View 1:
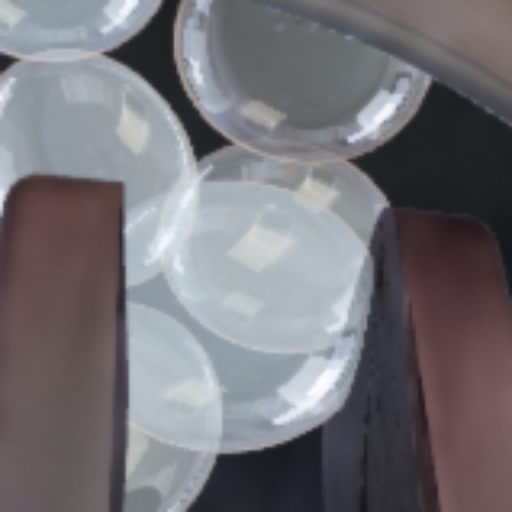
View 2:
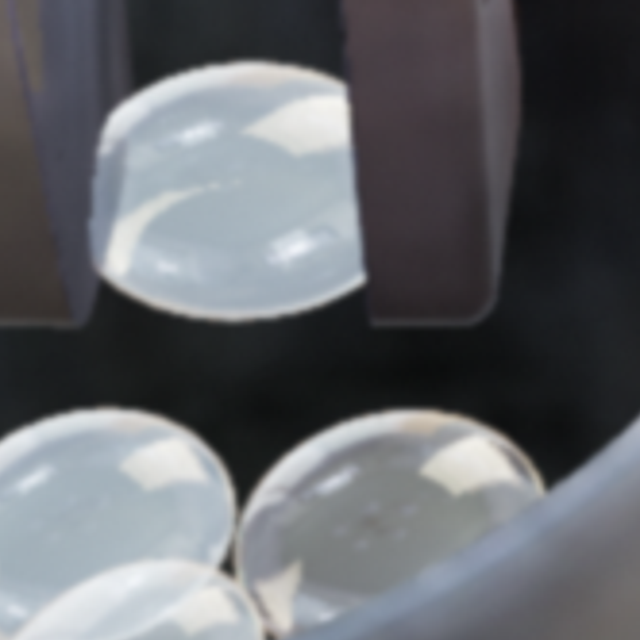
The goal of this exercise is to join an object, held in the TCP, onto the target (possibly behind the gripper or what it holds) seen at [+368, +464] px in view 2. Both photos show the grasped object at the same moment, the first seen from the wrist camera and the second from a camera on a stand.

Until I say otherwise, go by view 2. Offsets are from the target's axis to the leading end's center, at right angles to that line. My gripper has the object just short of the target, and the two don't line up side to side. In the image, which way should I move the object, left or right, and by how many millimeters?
Right, 2.6 mm
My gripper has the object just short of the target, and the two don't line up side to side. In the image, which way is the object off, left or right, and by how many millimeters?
Left, 2.6 mm
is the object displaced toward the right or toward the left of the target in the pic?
toward the left
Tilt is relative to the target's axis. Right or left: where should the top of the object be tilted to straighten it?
left
